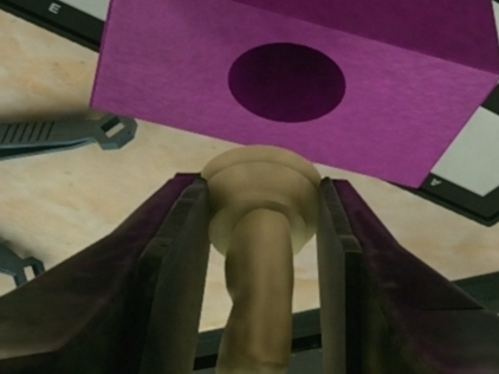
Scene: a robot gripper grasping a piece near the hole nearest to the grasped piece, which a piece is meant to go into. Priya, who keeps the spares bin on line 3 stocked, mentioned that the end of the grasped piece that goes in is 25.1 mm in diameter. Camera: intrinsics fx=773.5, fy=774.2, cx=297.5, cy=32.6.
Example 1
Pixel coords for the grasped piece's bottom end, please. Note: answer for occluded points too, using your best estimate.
[260, 190]
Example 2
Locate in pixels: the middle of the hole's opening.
[286, 84]
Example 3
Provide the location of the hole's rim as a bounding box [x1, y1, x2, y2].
[227, 42, 346, 122]
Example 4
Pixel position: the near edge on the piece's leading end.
[264, 142]
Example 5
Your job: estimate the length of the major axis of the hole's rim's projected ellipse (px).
118
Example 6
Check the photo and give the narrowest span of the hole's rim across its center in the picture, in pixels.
79
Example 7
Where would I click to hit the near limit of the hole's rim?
[291, 43]
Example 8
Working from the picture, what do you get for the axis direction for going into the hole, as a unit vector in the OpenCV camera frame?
[0.07, -0.69, 0.72]
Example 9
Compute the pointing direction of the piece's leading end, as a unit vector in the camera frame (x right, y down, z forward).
[0.00, -0.57, 0.82]
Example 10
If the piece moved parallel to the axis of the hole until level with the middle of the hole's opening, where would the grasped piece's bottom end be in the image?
[273, 76]
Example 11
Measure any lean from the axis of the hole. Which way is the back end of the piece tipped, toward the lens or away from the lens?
Toward the lens
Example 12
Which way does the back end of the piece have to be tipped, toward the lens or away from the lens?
Away from the lens
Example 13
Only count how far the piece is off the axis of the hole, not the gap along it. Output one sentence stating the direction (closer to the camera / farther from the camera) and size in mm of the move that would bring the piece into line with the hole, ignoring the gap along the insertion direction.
Move it 2 mm farther from the camera.
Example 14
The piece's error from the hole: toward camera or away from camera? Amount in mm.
Toward camera, 2 mm.
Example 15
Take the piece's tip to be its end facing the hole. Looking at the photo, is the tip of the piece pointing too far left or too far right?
It's pointing too far left.
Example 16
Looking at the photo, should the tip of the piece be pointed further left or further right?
It should be pointed further right.
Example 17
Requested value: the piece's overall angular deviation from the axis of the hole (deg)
10
